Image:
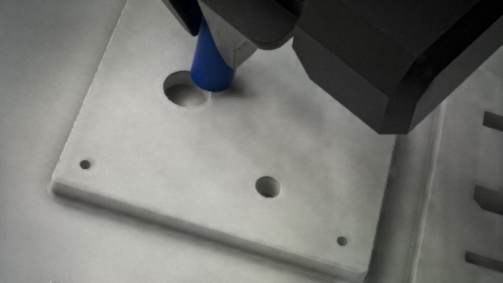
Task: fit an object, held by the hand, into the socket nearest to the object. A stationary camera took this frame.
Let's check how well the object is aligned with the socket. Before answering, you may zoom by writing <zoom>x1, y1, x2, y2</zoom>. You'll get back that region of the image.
<zoom>100, 0, 260, 160</zoom>
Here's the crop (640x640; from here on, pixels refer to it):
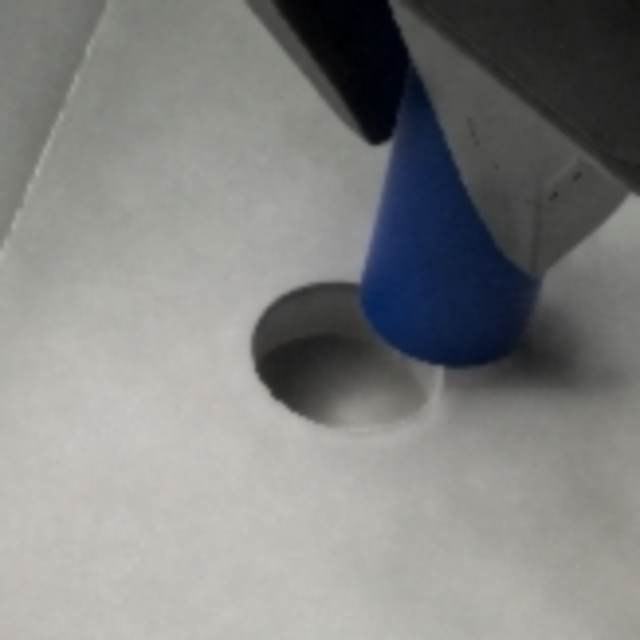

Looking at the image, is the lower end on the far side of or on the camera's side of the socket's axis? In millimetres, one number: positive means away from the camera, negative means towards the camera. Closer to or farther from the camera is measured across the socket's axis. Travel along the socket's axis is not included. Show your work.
Lower end at [445, 304], socket at [348, 354]
Gap along the axis ≈ 0.4 mm
Pushed straight in, it lands at [445, 307]
Its miss has a component of 67.1 px away from the camera
Scale that way ≈ 8.28 px/mm
Offset = 67.1 / 8.28 = 8.1 mm
Answer: 8.1

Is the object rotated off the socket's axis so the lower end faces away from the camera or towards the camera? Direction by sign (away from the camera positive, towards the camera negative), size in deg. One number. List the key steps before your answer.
Lower end at [445, 304]
10 mm back along its center line: [464, 231]
If it were straight, that would be at [463, 232]
The difference has a component of 1.6 px away from the camera
At about 8.22 px/mm, that's 1.6 / 8.22 = 0.2 mm
Its back end leans asin(0.2 / 10) = 1° that way, so its lower end points towards the camera
Answer: -1

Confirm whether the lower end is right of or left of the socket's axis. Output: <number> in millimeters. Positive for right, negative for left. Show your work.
Lower end at [445, 304], socket at [348, 354]
Gap along the axis ≈ 0.4 mm
Pushed straight in, it lands at [445, 307]
Its miss has a component of 84.1 px right
Scale that way ≈ 11.05 px/mm
Offset = 84.1 / 11.05 = 7.6 mm
Answer: 7.6

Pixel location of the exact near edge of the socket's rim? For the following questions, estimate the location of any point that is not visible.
[331, 426]

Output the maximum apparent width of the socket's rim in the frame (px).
190

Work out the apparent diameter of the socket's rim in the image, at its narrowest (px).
144

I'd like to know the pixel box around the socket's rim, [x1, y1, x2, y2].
[253, 281, 441, 428]

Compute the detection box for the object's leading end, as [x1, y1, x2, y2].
[358, 239, 532, 371]

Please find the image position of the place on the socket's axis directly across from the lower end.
[349, 351]
